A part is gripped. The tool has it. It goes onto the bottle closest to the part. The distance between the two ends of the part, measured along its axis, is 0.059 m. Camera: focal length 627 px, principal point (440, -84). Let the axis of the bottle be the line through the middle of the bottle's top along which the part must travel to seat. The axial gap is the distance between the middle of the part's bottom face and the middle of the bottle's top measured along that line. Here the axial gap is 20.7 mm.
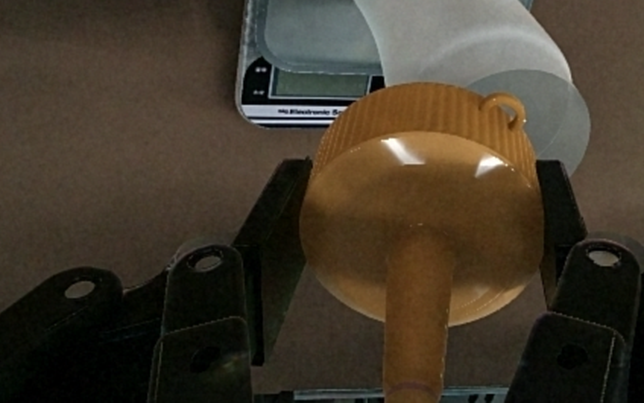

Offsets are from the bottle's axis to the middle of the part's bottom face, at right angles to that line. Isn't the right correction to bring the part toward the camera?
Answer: No

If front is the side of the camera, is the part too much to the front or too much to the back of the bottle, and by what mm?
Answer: Too much to the front, 8.6 mm.

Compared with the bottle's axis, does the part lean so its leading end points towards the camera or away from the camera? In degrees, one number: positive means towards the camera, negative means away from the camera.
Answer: -7

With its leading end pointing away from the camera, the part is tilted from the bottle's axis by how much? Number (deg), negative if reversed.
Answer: 7

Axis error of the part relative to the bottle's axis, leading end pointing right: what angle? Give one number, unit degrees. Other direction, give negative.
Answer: 13

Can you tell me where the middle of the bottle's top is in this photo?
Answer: (489, 114)

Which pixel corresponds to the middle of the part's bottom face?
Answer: (426, 177)

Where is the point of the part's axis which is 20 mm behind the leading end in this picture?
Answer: (421, 245)

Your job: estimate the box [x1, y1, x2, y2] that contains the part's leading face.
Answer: [315, 81, 537, 263]

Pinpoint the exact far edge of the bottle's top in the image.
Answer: (511, 177)

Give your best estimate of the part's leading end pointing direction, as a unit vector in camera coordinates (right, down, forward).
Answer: [0.02, -0.32, 0.95]

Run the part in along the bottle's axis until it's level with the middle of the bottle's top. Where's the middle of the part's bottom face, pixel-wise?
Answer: (409, 121)
